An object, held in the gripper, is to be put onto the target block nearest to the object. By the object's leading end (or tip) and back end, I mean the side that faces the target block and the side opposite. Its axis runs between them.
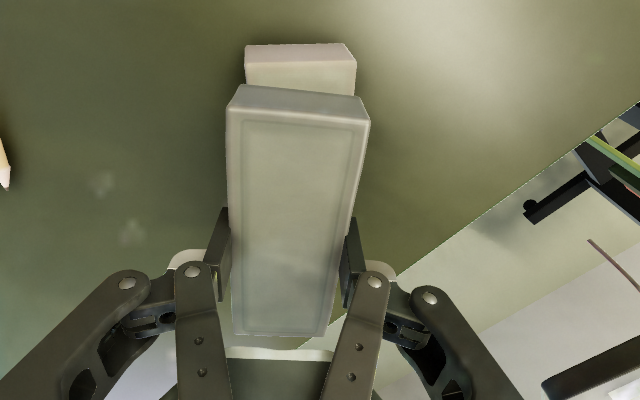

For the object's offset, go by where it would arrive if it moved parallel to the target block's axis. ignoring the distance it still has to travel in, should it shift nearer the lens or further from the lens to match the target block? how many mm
nearer the lens, 5.3 mm
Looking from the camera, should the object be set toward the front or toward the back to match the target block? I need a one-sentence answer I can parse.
It should be set toward the front.
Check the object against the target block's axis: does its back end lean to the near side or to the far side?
Near side
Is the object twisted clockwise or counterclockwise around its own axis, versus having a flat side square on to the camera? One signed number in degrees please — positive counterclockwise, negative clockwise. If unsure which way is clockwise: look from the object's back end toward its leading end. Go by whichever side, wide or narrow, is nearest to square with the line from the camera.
-2
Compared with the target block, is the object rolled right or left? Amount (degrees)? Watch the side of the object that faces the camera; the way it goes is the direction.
Right, 6 deg
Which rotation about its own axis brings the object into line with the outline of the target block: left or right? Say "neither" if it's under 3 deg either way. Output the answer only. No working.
Left
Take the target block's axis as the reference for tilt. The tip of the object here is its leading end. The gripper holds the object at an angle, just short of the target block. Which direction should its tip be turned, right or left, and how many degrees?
Left, 6 degrees
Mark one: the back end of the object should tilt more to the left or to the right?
right
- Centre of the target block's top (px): (303, 178)
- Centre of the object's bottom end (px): (289, 212)
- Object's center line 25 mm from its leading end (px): (288, 245)
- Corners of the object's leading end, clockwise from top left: (239, 81), (360, 95), (322, 297), (241, 293)
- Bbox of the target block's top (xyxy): [245, 61, 359, 257]
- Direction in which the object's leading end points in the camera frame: [-0.04, -0.56, 0.83]
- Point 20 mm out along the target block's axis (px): (308, 202)
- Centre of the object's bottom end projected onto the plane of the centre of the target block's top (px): (286, 189)
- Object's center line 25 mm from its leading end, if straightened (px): (295, 249)
